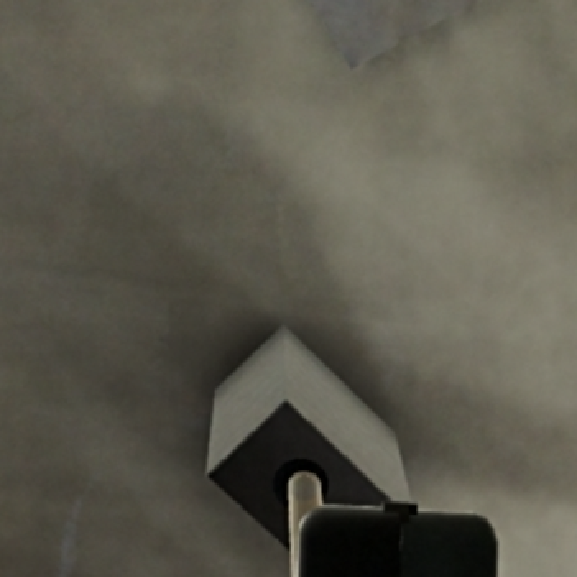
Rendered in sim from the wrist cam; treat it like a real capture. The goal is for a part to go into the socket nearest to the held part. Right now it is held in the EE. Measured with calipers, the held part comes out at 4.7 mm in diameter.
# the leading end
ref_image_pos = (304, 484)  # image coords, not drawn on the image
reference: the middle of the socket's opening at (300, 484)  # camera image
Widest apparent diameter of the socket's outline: 56 px
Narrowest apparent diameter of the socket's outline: 52 px
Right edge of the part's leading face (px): (320, 483)
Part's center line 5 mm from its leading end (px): (304, 496)
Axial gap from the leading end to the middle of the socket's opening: 5 mm
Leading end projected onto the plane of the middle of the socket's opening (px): (303, 473)

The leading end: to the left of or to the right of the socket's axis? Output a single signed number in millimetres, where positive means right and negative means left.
1

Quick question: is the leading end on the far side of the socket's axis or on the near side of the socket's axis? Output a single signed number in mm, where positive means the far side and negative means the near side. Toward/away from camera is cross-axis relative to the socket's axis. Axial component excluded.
-2

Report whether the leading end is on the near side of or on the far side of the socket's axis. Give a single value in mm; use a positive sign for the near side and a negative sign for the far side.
2
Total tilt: 1 degree
